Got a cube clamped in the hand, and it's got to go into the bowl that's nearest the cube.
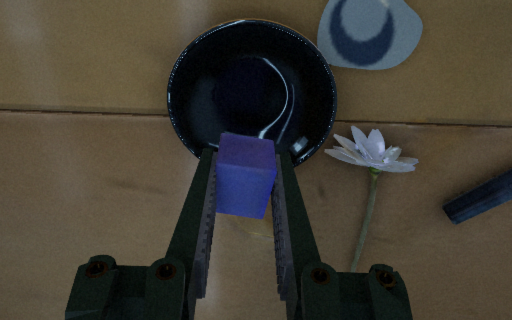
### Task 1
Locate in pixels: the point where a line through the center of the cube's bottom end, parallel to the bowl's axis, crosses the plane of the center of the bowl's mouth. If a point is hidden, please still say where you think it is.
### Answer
(242, 133)
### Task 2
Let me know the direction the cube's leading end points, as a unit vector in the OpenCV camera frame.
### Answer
[-0.01, -0.54, 0.84]
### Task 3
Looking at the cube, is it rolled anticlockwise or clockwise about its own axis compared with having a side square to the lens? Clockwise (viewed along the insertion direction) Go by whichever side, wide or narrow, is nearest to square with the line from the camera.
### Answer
Clockwise
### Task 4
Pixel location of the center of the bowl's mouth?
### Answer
(252, 109)
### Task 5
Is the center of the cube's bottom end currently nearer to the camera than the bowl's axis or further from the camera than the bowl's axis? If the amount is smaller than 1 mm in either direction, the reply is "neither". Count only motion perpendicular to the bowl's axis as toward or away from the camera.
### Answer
Further
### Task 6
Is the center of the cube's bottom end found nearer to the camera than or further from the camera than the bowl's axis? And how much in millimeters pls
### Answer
Further, 15.6 mm
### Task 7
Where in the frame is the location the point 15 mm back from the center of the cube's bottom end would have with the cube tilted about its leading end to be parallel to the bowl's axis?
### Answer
(242, 174)
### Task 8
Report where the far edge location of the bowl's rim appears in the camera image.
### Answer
(252, 175)
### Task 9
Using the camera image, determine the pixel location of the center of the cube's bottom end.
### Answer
(242, 158)
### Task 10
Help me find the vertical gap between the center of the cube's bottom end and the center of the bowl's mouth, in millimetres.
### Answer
29.4 mm
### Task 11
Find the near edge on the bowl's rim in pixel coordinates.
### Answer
(252, 24)
